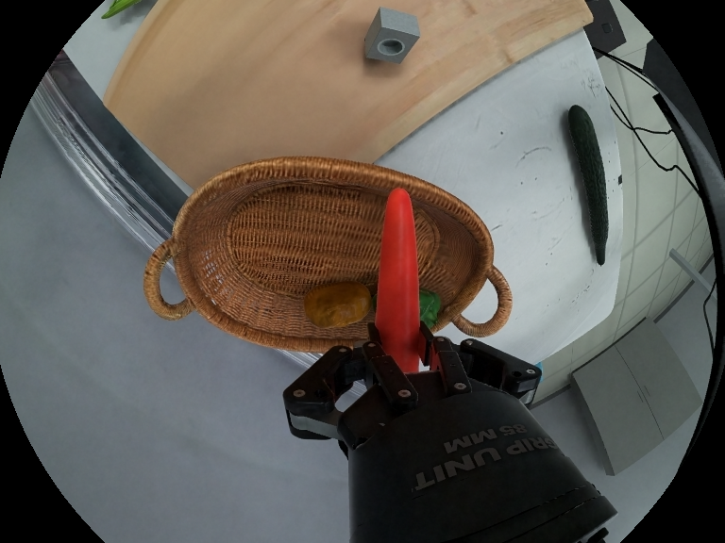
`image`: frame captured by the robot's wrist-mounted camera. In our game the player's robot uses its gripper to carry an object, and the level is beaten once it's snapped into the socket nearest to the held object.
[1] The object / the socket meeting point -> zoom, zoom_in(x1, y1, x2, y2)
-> zoom_in(160, 0, 530, 370)
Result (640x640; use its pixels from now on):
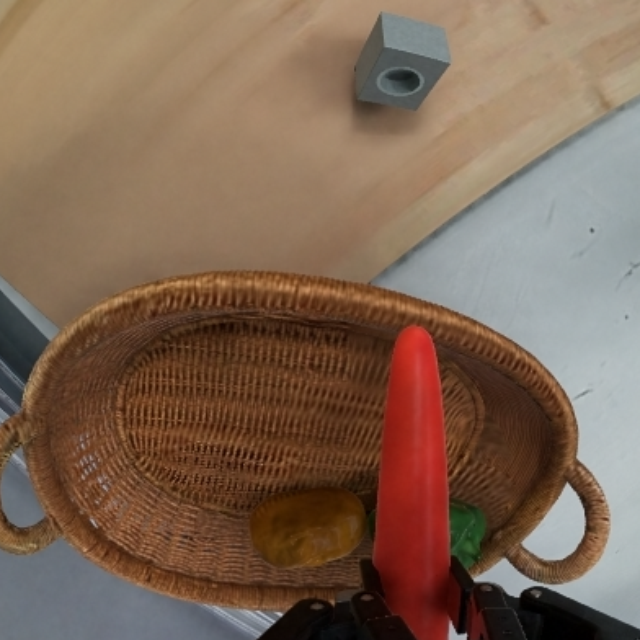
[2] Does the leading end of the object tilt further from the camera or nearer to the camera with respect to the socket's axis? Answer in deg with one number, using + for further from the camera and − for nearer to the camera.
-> -9
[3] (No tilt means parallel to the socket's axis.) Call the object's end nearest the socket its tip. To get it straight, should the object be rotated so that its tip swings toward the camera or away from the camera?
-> Away from the camera
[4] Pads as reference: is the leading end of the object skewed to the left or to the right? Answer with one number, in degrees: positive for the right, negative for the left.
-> -2
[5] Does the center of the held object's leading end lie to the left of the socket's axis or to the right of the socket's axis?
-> left
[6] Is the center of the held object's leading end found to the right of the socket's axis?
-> no
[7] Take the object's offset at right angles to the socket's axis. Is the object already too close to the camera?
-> No
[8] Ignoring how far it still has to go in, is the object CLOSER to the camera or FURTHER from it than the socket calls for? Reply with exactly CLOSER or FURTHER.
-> FURTHER
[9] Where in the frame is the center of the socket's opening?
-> (400, 81)
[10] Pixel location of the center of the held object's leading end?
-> (413, 325)
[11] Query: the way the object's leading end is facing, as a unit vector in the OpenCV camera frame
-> [-0.04, -0.97, -0.25]
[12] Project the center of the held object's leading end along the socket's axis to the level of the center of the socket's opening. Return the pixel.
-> (396, 85)
